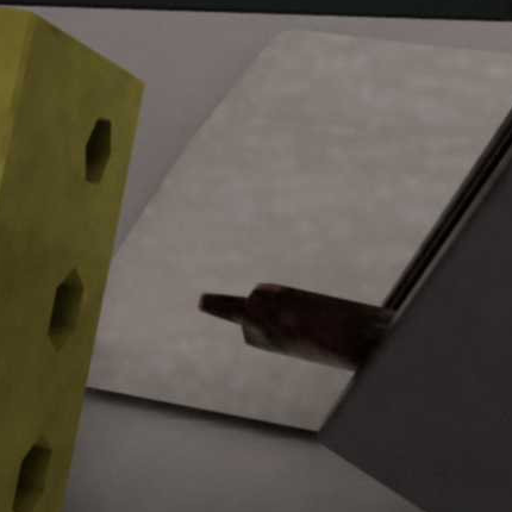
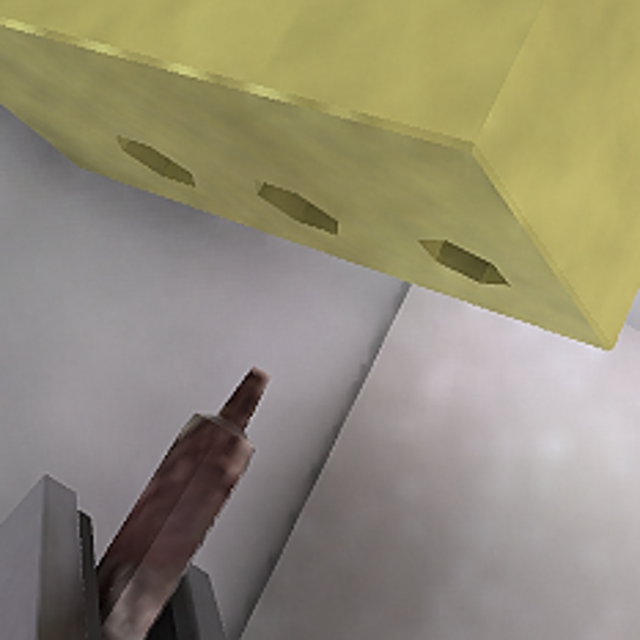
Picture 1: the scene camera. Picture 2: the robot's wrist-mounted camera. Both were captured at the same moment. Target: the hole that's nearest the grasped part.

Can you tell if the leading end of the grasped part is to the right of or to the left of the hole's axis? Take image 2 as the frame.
Right
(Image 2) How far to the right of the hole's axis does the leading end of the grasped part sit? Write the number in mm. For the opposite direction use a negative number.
5
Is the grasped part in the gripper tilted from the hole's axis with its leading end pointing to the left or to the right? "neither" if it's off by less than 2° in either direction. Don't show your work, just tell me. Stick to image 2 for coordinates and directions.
Right
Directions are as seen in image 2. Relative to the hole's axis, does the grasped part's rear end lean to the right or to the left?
Left
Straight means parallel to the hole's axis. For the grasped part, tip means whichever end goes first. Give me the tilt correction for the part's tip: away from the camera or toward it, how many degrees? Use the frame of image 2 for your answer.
Toward the camera, 2°
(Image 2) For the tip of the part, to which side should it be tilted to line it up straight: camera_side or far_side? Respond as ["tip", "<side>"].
["tip", "camera_side"]
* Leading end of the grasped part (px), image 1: [201, 301]
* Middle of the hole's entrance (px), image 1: [66, 309]
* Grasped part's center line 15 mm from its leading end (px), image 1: [311, 326]
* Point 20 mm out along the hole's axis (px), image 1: [214, 337]
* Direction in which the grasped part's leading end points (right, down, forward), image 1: [-0.96, -0.15, 0.25]
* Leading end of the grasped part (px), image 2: [262, 371]
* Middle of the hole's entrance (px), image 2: [296, 208]
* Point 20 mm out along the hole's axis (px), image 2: [205, 378]
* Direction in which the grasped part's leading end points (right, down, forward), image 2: [0.49, -0.80, 0.35]
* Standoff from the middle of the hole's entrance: 17 mm
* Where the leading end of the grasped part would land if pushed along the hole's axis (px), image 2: [336, 228]
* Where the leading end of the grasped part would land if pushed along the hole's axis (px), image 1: [79, 279]
